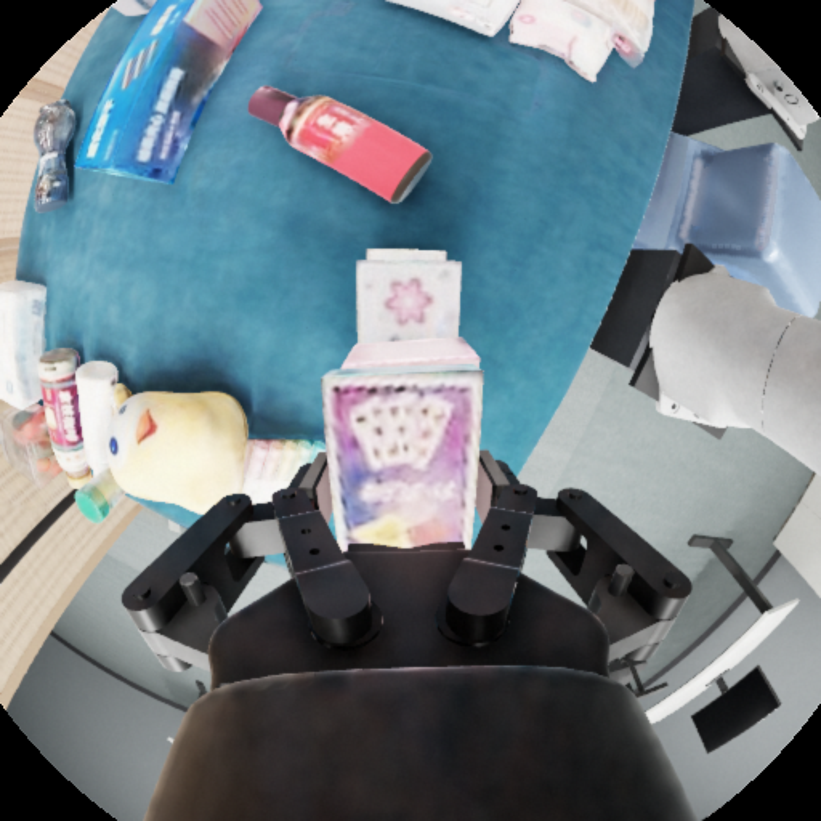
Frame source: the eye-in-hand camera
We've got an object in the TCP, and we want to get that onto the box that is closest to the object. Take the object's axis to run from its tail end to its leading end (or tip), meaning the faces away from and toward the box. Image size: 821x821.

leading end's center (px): [402, 467]
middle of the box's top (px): [407, 453]
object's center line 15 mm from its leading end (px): [403, 482]
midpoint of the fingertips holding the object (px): [403, 473]
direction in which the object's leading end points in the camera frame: [-0.03, -0.26, 0.96]
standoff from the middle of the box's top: 17.6 mm
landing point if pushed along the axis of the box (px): [402, 448]
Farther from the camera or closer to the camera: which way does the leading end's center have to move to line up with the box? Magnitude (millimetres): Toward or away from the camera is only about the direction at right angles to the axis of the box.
farther, 3.0 mm
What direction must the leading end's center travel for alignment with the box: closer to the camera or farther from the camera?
farther
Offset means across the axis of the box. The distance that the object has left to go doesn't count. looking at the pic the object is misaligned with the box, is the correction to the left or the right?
to the right
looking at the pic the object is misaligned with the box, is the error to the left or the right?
to the left
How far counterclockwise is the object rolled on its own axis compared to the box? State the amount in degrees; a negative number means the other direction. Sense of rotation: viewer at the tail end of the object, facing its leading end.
0
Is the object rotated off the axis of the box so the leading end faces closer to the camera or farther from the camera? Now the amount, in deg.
farther, 8°
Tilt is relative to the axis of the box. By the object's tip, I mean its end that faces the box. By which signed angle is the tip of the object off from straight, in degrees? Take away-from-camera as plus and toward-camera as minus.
+8°
